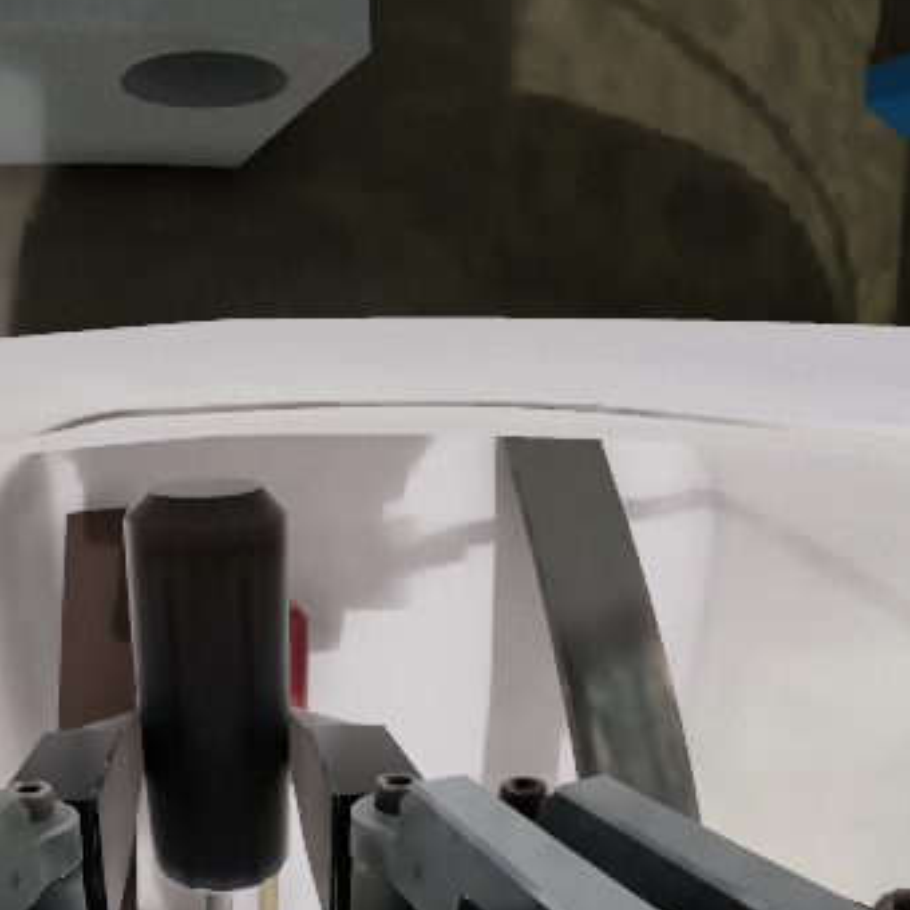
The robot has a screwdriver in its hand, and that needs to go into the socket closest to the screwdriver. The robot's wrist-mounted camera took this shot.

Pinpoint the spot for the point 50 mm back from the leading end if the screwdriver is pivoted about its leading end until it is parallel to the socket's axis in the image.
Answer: (211,750)
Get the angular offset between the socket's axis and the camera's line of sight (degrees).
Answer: 69 deg
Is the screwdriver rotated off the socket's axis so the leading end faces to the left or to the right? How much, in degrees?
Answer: 0 deg
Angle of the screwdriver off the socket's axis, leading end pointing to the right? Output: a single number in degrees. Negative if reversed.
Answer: 0
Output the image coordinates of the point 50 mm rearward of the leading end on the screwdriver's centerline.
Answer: (212,752)
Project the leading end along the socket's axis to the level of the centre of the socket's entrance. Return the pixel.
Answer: (205,78)
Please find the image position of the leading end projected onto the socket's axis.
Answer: (205,483)
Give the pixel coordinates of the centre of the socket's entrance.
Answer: (204,82)
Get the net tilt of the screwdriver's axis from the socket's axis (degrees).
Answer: 1 deg
